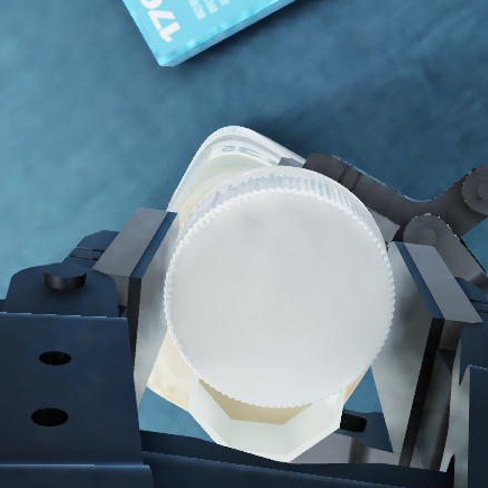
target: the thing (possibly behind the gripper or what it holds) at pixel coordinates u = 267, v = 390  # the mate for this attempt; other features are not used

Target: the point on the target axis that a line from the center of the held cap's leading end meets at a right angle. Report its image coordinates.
[268, 401]
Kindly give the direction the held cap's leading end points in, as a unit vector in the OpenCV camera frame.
[0.06, -0.30, 0.95]
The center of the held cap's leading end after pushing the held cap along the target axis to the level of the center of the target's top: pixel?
[277, 265]
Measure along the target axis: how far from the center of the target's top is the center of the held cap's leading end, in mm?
4.9 mm
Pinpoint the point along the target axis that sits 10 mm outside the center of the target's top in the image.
[269, 414]
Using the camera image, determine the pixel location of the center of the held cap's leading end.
[278, 272]
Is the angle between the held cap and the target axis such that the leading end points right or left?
Right
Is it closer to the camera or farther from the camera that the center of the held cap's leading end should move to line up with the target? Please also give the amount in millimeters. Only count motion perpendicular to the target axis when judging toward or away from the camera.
23.8 mm farther
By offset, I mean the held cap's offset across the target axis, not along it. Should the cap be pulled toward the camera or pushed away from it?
pushed
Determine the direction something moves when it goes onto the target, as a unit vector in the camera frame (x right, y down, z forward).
[0.01, -0.30, 0.95]
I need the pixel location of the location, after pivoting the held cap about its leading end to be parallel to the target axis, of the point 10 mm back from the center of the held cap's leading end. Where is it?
[281, 289]
